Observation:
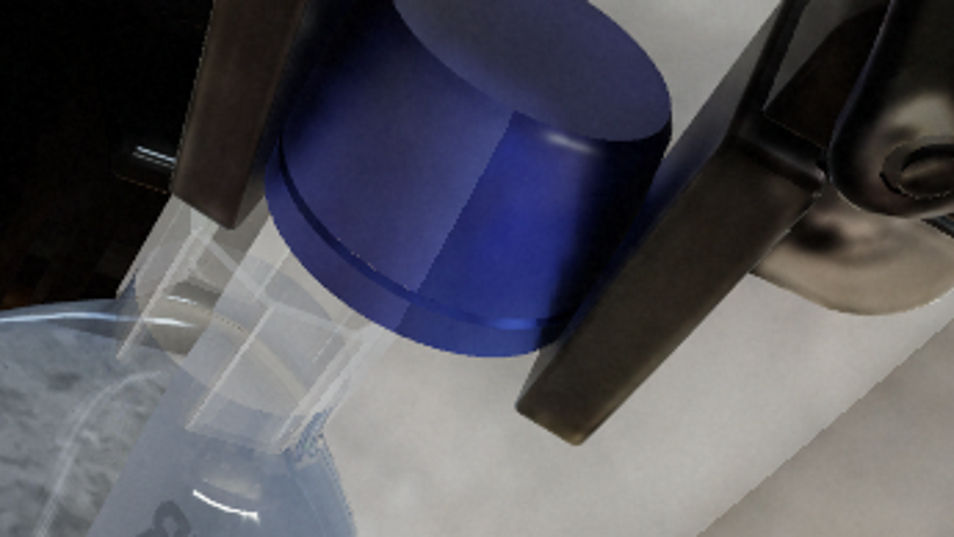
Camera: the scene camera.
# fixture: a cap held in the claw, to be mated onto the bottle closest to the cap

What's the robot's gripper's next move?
Tilt the cap's upper end 7° right and 9° farther from the camera, pivoting on its leading end. Move the cap 9.0 mm left and 2.3 mm farther from the camera. Then slide it straight on.
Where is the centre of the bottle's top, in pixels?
(302, 242)
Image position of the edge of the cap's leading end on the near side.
(368, 330)
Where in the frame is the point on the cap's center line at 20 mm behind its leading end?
(525, 53)
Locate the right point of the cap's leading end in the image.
(570, 322)
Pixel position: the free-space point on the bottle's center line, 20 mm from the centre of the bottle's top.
(414, 78)
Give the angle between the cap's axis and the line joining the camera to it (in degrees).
56°
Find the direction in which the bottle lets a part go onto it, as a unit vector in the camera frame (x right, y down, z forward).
[-0.53, 0.65, 0.55]
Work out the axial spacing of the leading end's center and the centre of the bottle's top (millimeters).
9.4 mm
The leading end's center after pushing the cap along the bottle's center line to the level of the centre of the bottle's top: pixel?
(370, 306)
